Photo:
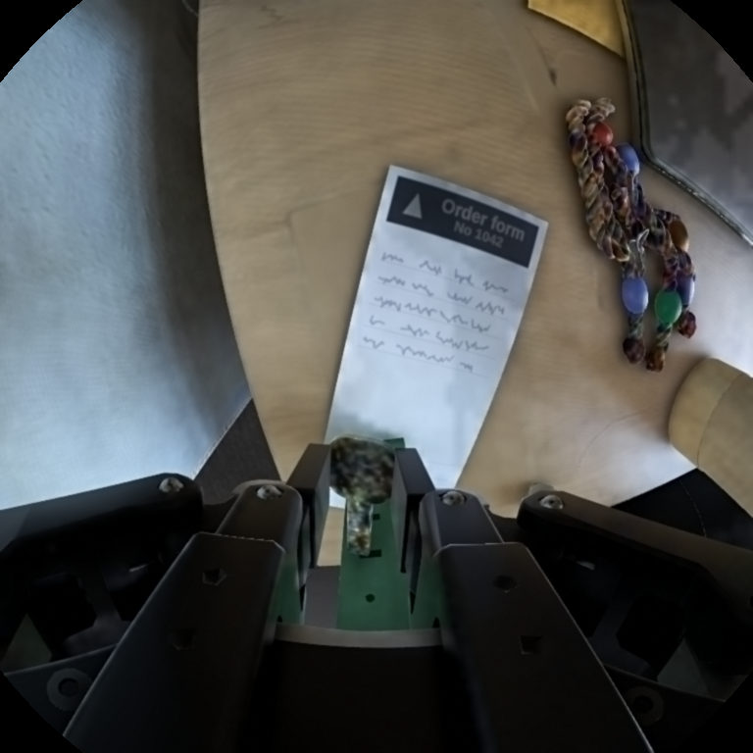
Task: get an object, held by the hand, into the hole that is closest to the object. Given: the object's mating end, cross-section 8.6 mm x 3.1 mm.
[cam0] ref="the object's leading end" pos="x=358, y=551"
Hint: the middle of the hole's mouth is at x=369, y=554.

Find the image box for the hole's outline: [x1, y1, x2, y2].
[358, 549, 381, 558]

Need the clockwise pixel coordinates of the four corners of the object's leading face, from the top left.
x=349, y=546, x=370, y=550, x=368, y=556, x=347, y=551

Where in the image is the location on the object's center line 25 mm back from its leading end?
x=360, y=506

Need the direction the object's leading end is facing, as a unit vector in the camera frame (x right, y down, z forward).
[-0.06, 0.93, 0.35]

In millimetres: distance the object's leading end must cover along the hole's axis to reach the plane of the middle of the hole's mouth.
2.7 mm

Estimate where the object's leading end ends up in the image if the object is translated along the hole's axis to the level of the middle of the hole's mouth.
x=359, y=555

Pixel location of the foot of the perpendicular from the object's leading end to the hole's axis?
x=368, y=550

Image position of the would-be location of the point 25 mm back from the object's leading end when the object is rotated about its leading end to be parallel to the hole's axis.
x=346, y=507

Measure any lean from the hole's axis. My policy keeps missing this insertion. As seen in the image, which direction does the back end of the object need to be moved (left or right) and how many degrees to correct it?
Left, 11 degrees

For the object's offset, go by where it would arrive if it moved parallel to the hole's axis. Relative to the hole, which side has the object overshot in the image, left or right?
Left

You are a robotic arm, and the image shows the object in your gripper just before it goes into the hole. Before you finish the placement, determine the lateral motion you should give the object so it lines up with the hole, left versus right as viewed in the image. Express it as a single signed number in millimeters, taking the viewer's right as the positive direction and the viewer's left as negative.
+3.9 mm

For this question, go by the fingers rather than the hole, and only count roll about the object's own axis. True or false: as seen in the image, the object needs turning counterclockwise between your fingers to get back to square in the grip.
True

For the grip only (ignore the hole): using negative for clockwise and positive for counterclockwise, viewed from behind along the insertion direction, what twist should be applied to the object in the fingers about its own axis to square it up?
14°

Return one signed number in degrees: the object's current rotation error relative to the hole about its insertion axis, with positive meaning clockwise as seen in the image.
15

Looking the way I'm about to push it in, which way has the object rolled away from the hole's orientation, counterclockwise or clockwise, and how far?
Clockwise, 15°.
